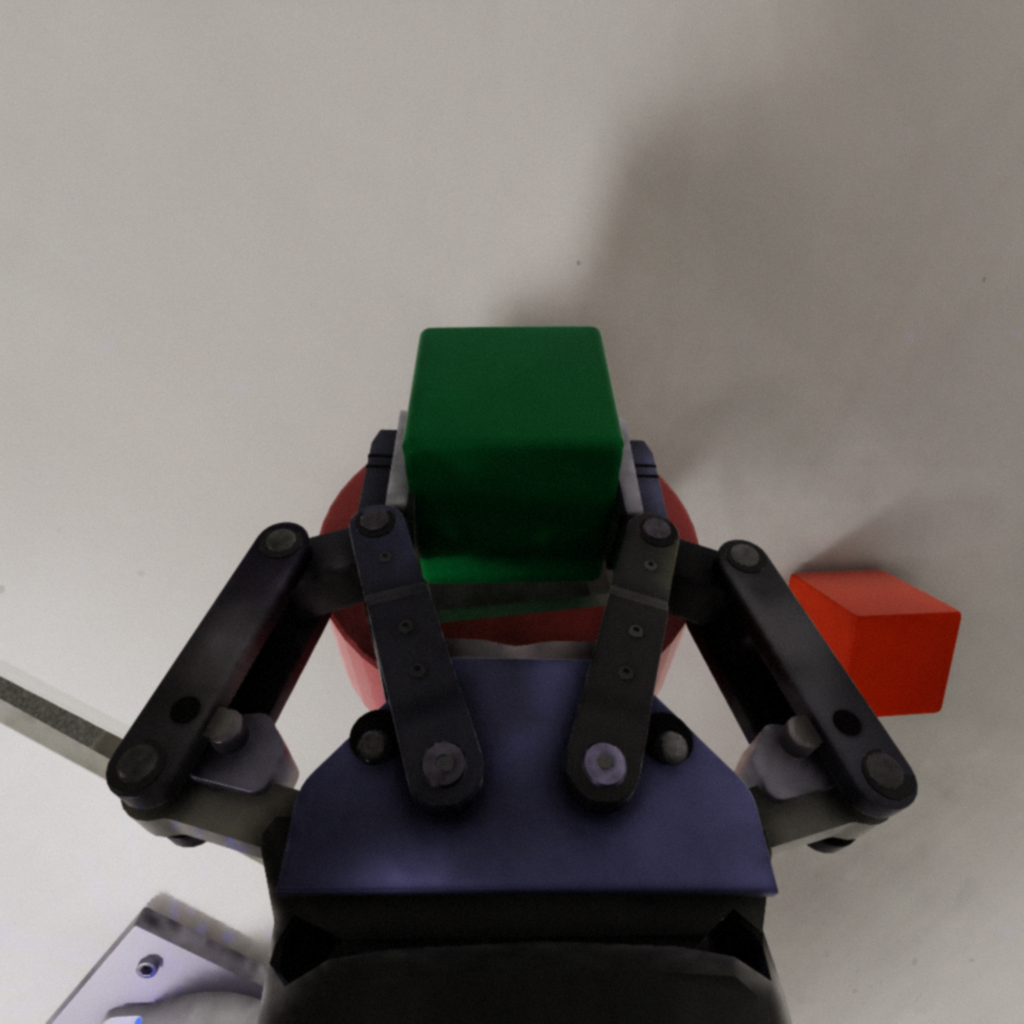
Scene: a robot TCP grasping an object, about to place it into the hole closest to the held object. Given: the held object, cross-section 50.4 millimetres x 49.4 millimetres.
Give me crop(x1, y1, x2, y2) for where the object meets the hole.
crop(330, 330, 700, 700)
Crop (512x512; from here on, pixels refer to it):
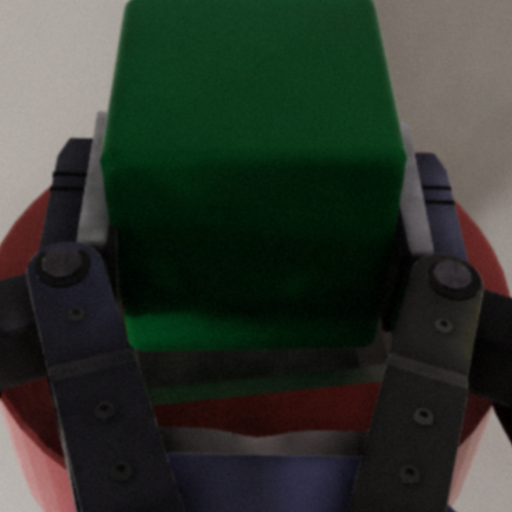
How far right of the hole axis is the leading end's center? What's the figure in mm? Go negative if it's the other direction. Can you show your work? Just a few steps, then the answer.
Leading end at (251, 261), hole at (247, 280)
Gap along the axis ≈ 1.2 mm
Pushed straight in, it lands at (250, 265)
Its miss has a component of 2.6 px right
Scale that way ≈ 4.62 px/mm
Offset = 2.6 / 4.62 = 0.6 mm
Answer: 0.6
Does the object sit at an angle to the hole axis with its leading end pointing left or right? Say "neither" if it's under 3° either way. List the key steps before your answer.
Leading end at (251, 261)
50 mm back along its center line: (251, 67)
If it were straight, that would be at (255, 66)
The difference has a component of 4.3 px left
At about 5.66 px/mm, that's 4.3 / 5.66 = 0.8 mm
Its tail end leans asin(0.8 / 50) = 1° that way, so its leading end points right
Answer: neither
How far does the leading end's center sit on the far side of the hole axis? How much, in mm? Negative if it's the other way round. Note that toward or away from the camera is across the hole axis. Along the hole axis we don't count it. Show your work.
Leading end at (251, 261), hole at (247, 280)
Gap along the axis ≈ 1.2 mm
Pushed straight in, it lands at (250, 265)
Its miss has a component of 15.0 px away from the camera
Scale that way ≈ 3.37 px/mm
Offset = 15.0 / 3.37 = 4.5 mm
Answer: 4.5
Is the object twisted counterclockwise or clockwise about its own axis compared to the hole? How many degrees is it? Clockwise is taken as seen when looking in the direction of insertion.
clockwise, 7°
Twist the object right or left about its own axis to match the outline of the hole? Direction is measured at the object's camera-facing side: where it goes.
right
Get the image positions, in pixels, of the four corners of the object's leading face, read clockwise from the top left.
(145, 185), (352, 183), (376, 352), (128, 355)
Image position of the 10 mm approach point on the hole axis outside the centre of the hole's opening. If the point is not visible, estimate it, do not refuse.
(248, 247)
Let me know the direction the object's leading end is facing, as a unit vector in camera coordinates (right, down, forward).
[0.00, 0.69, 0.72]
